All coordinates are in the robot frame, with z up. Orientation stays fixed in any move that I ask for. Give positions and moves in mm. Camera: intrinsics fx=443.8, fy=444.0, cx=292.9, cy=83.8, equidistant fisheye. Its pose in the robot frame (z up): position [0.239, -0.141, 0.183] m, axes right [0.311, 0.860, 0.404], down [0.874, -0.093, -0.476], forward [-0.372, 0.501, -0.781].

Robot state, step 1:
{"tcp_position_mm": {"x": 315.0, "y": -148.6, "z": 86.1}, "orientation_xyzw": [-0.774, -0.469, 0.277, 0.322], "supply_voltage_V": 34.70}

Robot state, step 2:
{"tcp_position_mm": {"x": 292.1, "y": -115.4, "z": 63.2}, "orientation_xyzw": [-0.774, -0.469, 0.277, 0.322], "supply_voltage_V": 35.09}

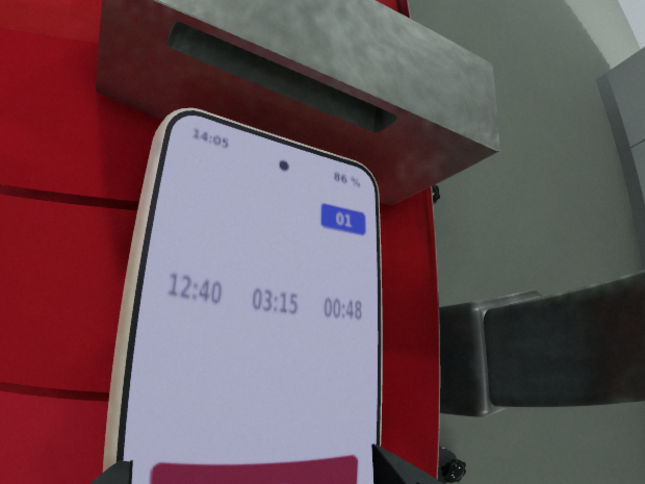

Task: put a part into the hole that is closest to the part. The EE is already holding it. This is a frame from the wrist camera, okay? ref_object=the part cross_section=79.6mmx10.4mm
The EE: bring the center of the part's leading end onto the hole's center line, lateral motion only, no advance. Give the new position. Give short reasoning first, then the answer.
Now at {"x": 292.1, "y": -115.4, "z": 63.2}
Move by {"x": -2.2, "y": -3.5, "z": 6.1}
x: 292.1 - 2.2 = 289.9
y: -115.4 - 3.5 = -118.9
z: 63.2 + 6.1 = 69.3
So: {"x": 289.9, "y": -118.9, "z": 69.3}

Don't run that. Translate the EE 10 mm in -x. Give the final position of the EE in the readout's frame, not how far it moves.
{"x": 282.1, "y": -115.4, "z": 63.2}

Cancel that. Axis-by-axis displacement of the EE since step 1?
{"x": -22.9, "y": 33.2, "z": -22.9}
